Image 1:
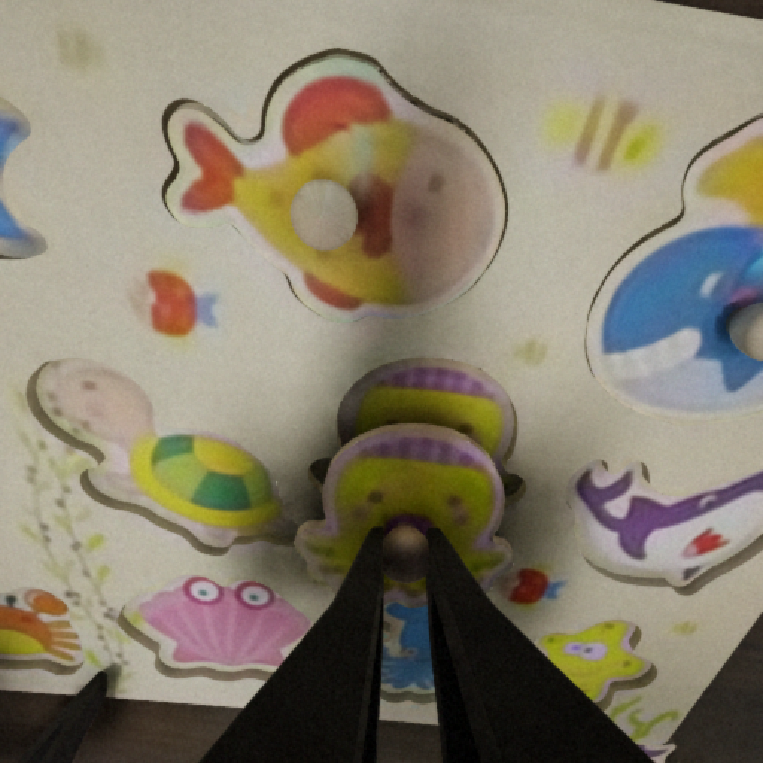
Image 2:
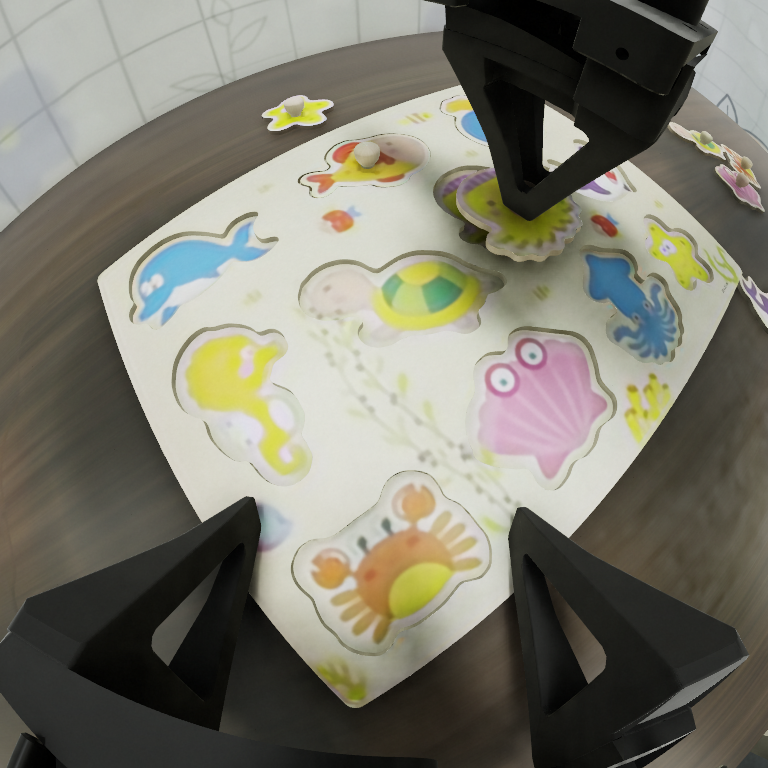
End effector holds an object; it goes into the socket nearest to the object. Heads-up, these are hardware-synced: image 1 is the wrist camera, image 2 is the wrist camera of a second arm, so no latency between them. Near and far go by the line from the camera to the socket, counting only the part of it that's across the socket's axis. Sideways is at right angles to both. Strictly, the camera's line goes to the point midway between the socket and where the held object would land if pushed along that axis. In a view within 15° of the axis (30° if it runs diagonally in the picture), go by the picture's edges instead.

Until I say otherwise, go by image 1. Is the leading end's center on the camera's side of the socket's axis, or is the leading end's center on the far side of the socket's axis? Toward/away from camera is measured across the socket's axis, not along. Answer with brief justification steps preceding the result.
Image 1: leading end at (407, 524), socket at (421, 463)
Image 2: leading end at (520, 212), socket at (495, 204)
Let g be the gap along the axis, d the offset away from image 1's camera, and s the offset to the right in image 1
s ≈ -5.8 mm
In image 1 it looks 15.5 mm out along the axis: 0.58 g + 0.81 d + 0.03 s = 15.5
In image 2 it looks 0.1 mm out along the axis: 0.76 g - 0.17 d + 0.62 s = 0.1
Solving: g = 7.9 mm, d = 13.7 mm
=> Far side

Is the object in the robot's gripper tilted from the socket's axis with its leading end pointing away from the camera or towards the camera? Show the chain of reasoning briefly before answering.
If it were straight, the object would be seen about 43° from end-on
It's seen about 39° from end-on
Its rear end leans 43 - 39 = 4° towards the camera, so its leading end points away from the camera
=> Away

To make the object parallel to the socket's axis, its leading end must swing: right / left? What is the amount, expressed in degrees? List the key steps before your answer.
Leading end at (407, 524)
10 mm back along its center line: (409, 550)
If it were straight, that would be at (409, 553)
The difference has a component of 0.4 px left
At about 4.01 px/mm, that's 0.4 / 4.01 = 0.1 mm
Its rear end leans asin(0.1 / 10) = 1° that way, so its leading end points right
=> 1° left
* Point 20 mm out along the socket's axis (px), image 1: (429, 514)
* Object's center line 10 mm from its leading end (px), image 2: (525, 195)
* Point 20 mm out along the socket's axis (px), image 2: (505, 172)
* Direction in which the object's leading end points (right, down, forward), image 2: [0.08, 0.37, 0.92]
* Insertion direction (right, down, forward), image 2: [0.01, 0.34, 0.94]
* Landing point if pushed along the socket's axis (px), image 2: (516, 224)
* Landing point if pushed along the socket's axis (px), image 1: (405, 504)

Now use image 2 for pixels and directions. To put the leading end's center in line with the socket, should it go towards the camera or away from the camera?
Away

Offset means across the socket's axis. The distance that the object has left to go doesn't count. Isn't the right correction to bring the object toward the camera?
No
